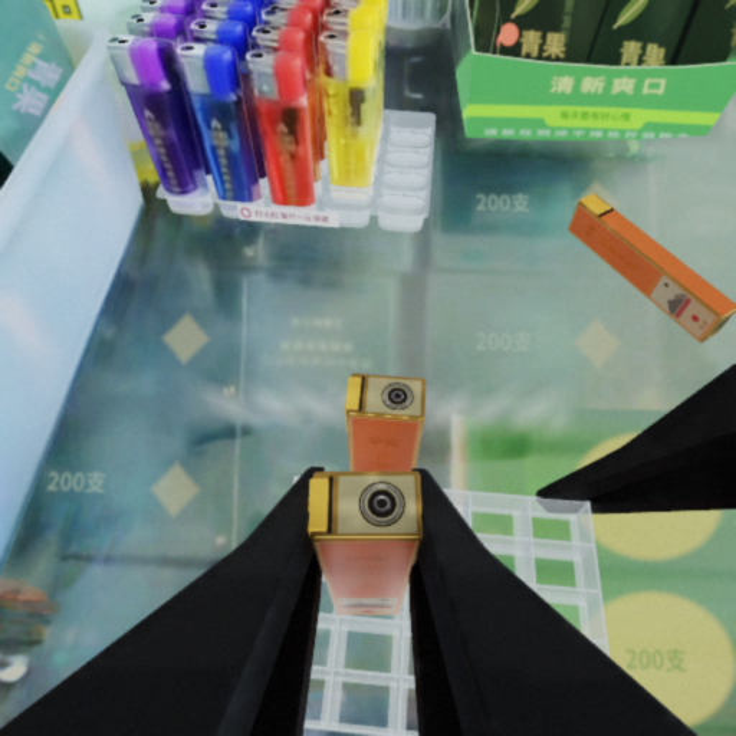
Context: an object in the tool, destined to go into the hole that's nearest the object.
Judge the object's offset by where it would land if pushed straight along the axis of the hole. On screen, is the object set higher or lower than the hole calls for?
lower

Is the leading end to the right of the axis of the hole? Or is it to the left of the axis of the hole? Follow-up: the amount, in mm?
1.7 mm left

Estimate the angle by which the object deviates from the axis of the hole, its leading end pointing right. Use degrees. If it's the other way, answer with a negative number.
0

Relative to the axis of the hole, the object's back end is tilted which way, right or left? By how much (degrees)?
0°

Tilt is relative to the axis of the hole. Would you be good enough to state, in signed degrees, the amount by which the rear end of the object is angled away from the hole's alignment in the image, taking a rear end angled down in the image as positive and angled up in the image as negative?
+3°

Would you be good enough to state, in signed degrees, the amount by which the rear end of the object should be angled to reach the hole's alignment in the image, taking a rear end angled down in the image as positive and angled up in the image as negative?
-3°

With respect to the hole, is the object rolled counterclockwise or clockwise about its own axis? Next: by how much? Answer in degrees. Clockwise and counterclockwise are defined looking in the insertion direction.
6° counterclockwise

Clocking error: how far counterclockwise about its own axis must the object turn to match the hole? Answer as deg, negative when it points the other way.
-6
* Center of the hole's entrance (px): (373, 594)
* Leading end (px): (367, 593)
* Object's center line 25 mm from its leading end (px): (367, 575)
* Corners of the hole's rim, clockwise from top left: (344, 568), (405, 574), (403, 620), (339, 614)
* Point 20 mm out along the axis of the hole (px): (374, 577)
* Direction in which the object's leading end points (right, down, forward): [0.00, 0.51, 0.86]

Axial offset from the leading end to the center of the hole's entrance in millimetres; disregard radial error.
Hard to tell from nearly end-on: about 6 to 25 mm. A side view would settle it.
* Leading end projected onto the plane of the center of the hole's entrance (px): (367, 603)
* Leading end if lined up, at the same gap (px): (373, 584)
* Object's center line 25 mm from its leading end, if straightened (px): (368, 570)
